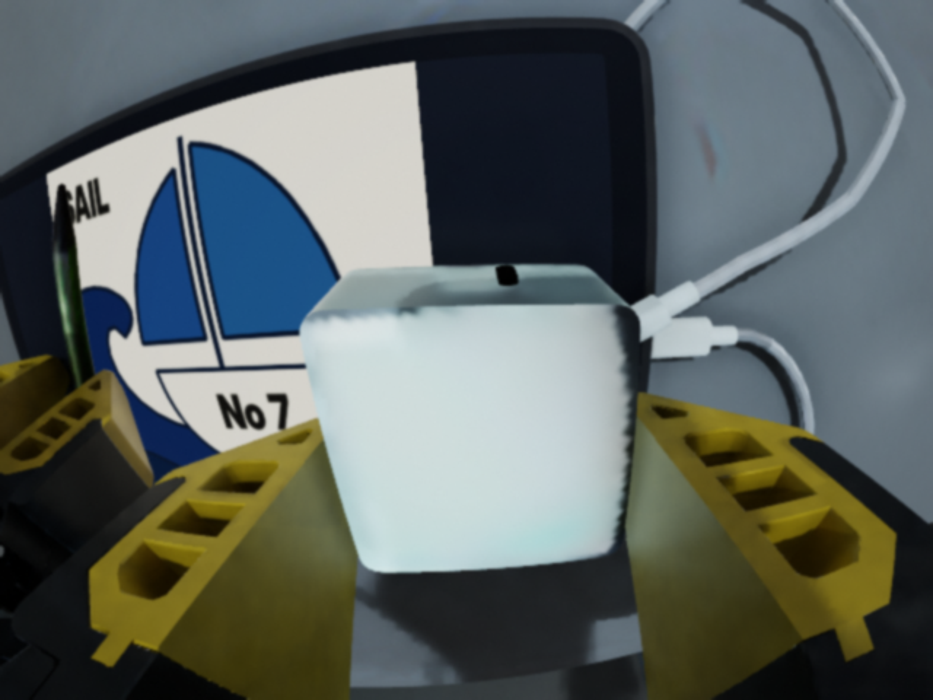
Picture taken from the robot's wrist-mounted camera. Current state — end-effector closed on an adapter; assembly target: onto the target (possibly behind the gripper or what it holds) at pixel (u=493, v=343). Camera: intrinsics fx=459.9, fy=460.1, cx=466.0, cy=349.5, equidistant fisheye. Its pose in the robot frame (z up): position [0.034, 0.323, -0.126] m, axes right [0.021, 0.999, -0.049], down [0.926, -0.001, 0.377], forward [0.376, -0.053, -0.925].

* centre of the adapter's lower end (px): (480, 390)
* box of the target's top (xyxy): [286, 18, 647, 561]
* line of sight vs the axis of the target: 21°
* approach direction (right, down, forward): [0.05, -0.38, 0.93]
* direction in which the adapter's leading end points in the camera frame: [-0.01, -0.40, 0.91]
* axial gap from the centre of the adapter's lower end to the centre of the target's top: 25 mm
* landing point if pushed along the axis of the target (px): (482, 345)
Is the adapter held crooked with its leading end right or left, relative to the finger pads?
left
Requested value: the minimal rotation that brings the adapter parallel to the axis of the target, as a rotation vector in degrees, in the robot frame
[3, -2, 0]
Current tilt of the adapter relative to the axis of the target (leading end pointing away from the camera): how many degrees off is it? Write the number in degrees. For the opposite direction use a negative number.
-2
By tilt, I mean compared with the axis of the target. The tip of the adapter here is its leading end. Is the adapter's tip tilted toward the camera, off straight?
Yes.
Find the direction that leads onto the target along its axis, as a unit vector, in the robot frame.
[0.00, 0.00, -1.00]
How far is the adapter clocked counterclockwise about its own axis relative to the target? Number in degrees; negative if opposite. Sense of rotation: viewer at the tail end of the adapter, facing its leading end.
-1
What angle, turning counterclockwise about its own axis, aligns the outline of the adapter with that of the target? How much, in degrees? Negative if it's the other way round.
+1
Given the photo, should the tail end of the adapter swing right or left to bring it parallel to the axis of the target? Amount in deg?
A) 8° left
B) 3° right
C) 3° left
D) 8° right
C
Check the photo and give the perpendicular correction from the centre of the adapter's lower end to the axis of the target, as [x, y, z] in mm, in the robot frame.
[-0.6, 2.7, 0.0]
